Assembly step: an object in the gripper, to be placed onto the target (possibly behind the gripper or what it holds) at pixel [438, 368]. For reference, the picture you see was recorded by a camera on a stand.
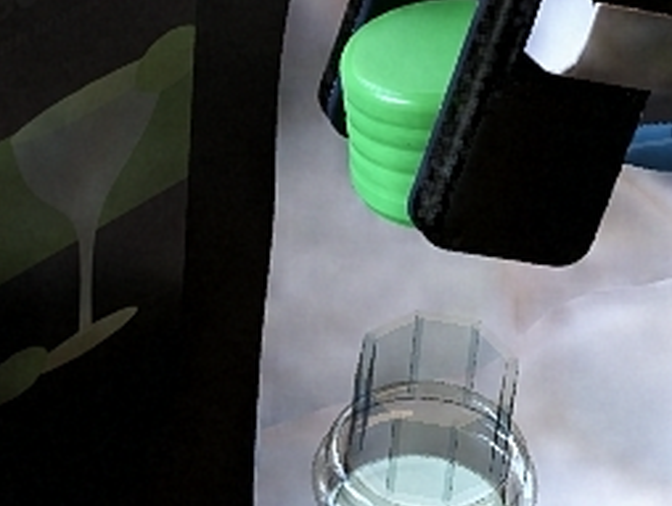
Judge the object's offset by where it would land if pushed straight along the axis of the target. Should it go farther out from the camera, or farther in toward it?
Farther in toward the camera, 5 mm.
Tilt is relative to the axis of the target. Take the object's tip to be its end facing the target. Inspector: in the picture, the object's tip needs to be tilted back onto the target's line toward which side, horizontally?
Left
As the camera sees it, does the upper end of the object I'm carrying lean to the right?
No
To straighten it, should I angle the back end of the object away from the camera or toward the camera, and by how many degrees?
Toward the camera, 11 degrees
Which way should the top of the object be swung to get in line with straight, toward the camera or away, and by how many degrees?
Toward the camera, 11°
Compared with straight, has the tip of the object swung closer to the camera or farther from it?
closer
